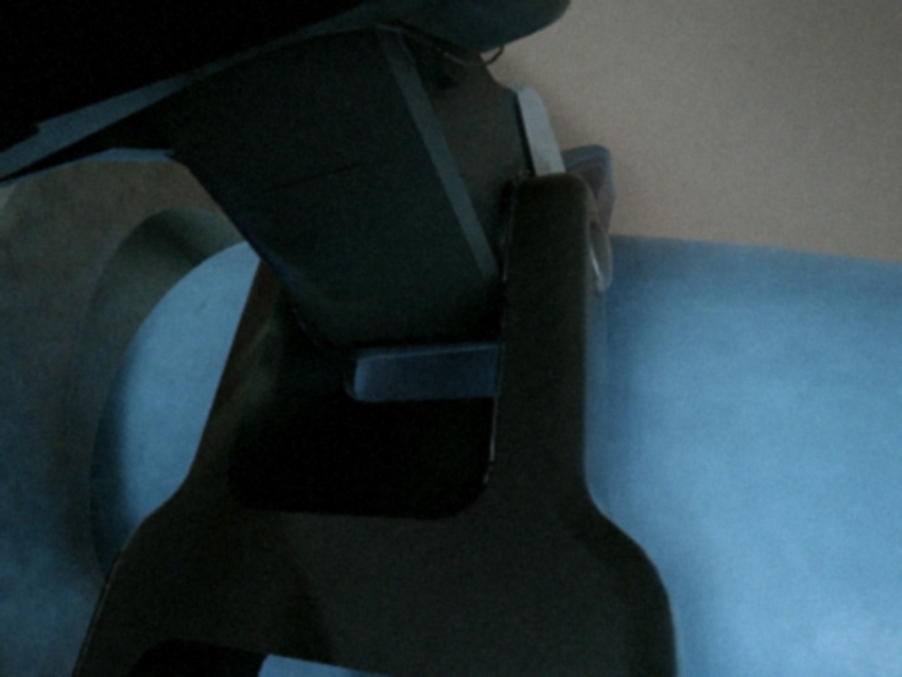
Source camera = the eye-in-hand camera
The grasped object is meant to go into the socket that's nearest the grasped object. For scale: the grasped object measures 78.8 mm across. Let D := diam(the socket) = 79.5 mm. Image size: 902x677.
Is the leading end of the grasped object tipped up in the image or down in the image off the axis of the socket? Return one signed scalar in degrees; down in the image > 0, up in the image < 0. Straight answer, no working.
-8

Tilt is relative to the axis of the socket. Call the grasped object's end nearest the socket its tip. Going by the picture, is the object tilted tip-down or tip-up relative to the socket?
tip-up

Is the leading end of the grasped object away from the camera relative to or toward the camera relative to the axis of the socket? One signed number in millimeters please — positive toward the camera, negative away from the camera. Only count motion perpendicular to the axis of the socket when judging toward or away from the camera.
1.7

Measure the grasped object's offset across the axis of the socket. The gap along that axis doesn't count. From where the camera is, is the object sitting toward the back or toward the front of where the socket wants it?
front

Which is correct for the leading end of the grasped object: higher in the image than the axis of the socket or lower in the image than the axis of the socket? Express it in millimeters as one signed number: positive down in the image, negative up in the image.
6.9

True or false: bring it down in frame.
False

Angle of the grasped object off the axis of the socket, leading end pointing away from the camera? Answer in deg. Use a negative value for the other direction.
24

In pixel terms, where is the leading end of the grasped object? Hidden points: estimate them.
[304, 443]

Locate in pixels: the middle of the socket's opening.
[221, 410]

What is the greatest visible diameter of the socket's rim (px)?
428 px

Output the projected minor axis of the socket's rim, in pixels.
228 px

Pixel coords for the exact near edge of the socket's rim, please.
[67, 408]

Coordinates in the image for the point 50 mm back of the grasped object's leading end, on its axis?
[551, 485]

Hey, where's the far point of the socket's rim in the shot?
[296, 411]

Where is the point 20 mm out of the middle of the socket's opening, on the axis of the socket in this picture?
[318, 406]

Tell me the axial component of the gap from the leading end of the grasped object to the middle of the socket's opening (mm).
17.7 mm

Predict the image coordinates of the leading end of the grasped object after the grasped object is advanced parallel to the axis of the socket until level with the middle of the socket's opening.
[216, 446]
